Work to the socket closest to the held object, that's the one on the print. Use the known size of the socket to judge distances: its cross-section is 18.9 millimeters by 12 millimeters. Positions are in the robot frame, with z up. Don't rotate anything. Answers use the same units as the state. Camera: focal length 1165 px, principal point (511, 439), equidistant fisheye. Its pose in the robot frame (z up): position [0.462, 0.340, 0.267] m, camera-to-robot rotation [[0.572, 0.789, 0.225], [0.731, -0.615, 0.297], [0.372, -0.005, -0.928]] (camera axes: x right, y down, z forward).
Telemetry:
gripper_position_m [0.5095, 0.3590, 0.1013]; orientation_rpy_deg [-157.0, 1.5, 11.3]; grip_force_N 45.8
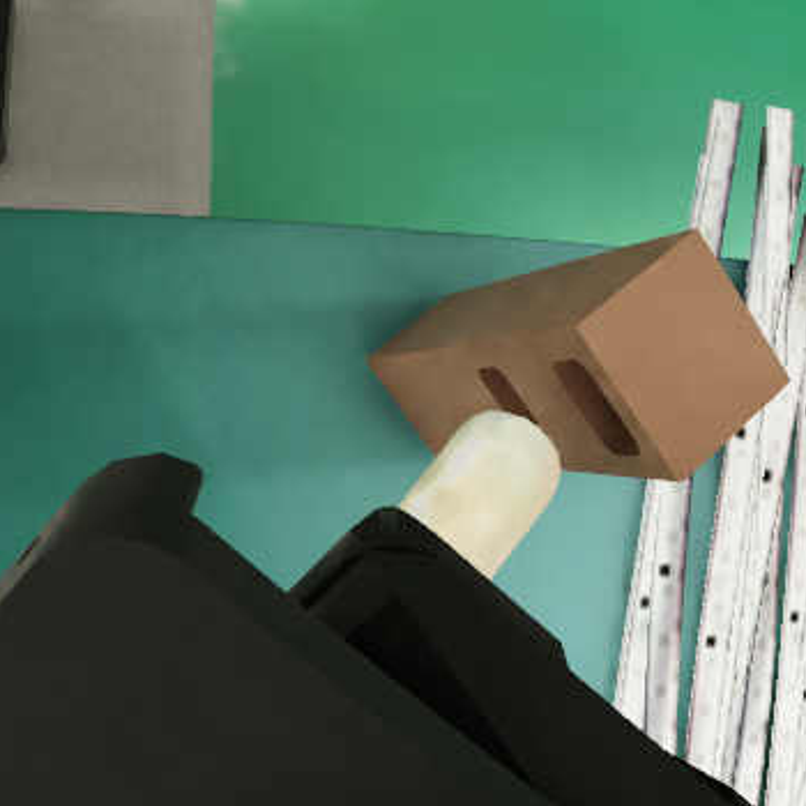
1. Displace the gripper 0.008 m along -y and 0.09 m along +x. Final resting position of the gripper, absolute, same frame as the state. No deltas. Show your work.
Now at [0.5095, 0.3590, 0.1013]
Move by [0.0900, -0.0080, 0.0000]
x: 0.5095 + 0.0900 = 0.5995
y: 0.3590 - 0.0080 = 0.3510
z: 0.1013 + 0.0000 = 0.1013
So: [0.5995, 0.3510, 0.1013]
